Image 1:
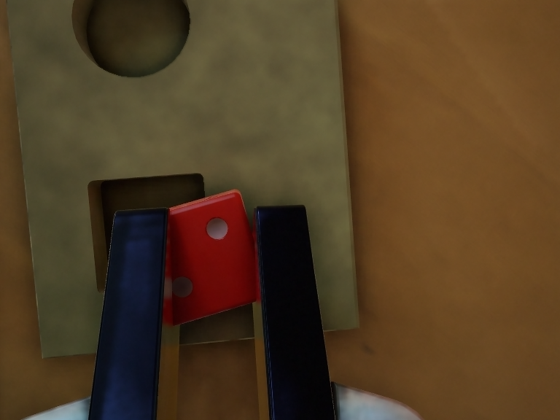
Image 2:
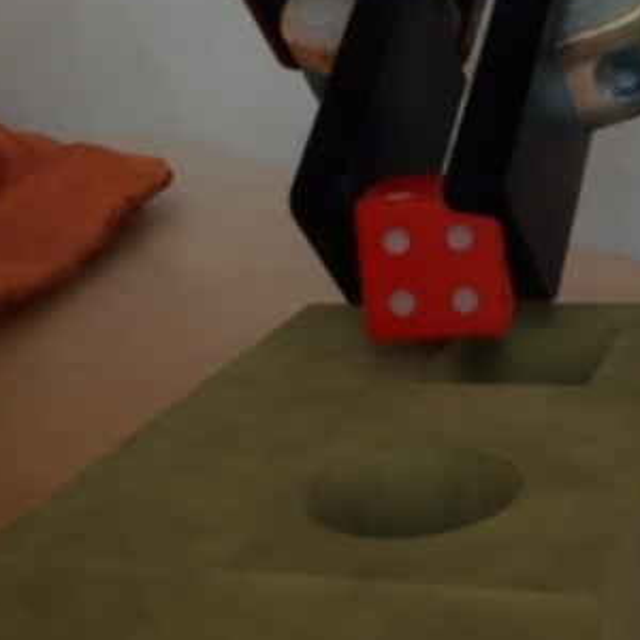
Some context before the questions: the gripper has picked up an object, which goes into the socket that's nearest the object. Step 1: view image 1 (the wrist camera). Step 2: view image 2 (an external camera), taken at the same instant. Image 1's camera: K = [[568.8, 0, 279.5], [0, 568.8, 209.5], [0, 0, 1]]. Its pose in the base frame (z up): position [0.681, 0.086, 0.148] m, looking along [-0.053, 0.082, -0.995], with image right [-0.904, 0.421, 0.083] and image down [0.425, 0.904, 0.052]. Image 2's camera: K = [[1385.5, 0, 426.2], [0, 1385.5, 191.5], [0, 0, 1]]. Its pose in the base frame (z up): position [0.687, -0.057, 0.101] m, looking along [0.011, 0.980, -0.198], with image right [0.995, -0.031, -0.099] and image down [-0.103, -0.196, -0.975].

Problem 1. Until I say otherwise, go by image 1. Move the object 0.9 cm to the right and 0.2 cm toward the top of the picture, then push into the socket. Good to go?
Not yet. That move goes the wrong way. Turn the object 11.8 deg clockwise, as seen from its rear end. Move the object 0.9 cm to the left and 0.2 cm toward the top of the picture. Then push it straight in.

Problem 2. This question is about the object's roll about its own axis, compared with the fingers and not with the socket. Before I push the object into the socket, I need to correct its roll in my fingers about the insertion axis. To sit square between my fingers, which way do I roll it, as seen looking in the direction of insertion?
Clockwise

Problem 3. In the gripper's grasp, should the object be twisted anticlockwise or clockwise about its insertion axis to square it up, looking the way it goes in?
Clockwise
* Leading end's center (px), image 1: x=206, y=246
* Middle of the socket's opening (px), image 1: x=150, y=233
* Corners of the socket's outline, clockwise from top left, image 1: x=86, y=180, x=202, y=172, x=212, y=284, x=97, y=294
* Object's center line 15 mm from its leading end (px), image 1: x=200, y=260
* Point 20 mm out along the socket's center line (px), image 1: x=128, y=247
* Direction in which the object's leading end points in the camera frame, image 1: [-0.08, -0.06, 0.99]
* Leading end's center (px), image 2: x=445, y=319
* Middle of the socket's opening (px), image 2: x=520, y=354
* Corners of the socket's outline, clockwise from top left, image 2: x=463, y=327, x=623, y=328, x=587, y=386, x=410, y=382
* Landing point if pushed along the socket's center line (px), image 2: x=447, y=346
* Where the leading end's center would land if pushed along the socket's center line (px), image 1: x=207, y=244
